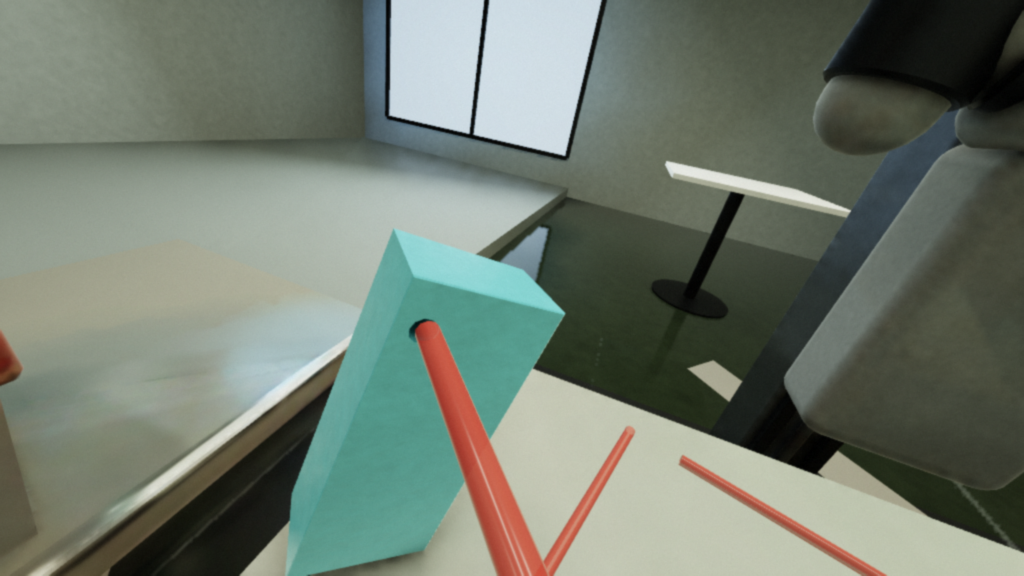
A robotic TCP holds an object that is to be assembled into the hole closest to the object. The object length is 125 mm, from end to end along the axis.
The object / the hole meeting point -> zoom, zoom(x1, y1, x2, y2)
zoom(330, 310, 510, 490)
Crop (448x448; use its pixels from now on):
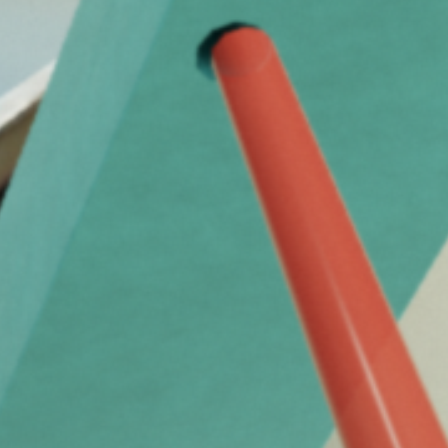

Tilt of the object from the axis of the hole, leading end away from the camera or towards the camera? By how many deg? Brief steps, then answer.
If it were straight, the object would be seen about 39° from end-on
It's seen about 40° from end-on
Its back end leans 40 - 39 = 1° away from the camera, so its leading end points towards the camera
=> Towards, 1°

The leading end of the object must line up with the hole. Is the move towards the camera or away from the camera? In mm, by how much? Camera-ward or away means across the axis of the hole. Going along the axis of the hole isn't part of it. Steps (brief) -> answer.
Leading end at [242, 52], hole at [233, 53]
Gap along the axis ≈ 3.3 mm
Pushed straight in, it lands at [234, 31]
Its miss has a component of 19.3 px towards the camera
Scale that way ≈ 8.57 px/mm
Offset = 19.3 / 8.57 = 2.3 mm
=> Away, 2.3 mm
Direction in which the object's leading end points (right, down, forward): [-0.42, -0.51, 0.75]
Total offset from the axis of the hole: 2.4 mm
